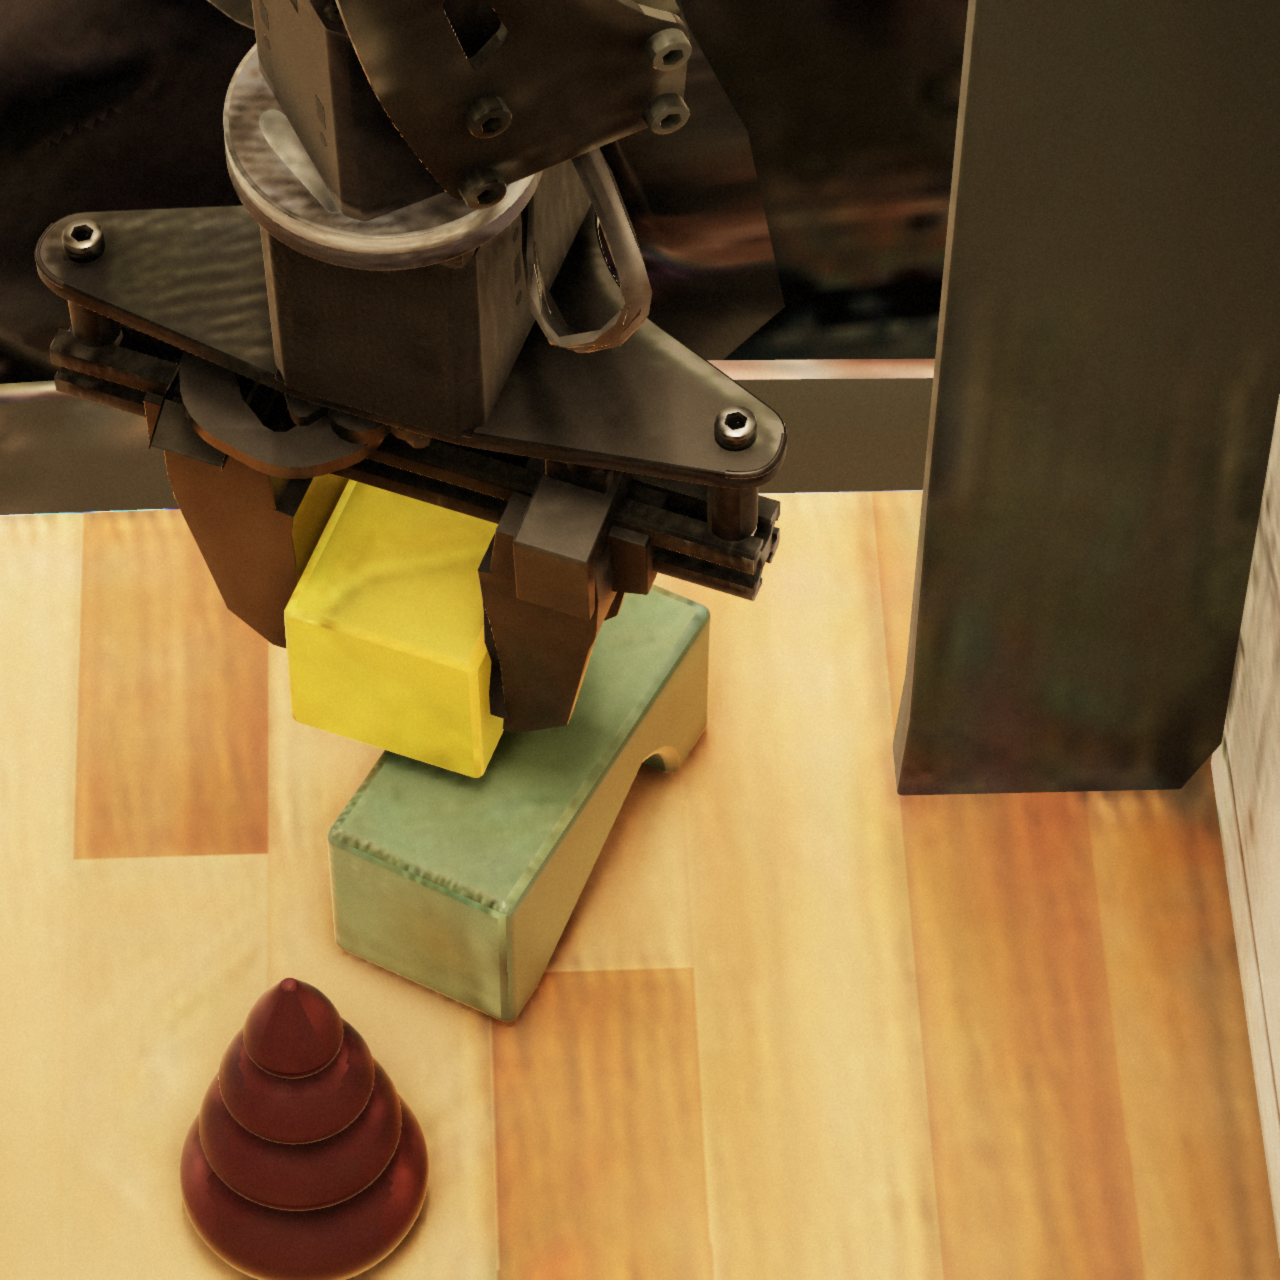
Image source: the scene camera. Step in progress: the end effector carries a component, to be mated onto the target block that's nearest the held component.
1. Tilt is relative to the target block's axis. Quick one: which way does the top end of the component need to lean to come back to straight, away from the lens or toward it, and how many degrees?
Away from the lens, 4.3°
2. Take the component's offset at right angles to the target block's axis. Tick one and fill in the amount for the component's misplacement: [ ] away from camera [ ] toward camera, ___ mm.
Away from camera, 5.0 mm
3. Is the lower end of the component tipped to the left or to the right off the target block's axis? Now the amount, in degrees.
Right, 1.2°
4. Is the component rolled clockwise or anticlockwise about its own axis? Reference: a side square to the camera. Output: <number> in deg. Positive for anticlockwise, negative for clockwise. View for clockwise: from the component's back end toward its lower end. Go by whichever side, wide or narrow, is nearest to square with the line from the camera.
-25.9
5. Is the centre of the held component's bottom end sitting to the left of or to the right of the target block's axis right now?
Left
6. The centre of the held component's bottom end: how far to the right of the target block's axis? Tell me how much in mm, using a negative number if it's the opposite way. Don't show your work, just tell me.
-13.6
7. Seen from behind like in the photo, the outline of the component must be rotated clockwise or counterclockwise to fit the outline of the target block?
clockwise
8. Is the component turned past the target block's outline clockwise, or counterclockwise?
counterclockwise
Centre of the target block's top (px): (521, 716)
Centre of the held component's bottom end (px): (424, 670)
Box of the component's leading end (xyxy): [289, 561, 557, 783]
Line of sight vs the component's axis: 33.2°
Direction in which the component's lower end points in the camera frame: [0.01, 0.55, 0.83]
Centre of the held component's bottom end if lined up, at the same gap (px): (521, 696)
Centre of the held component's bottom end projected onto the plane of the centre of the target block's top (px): (425, 691)
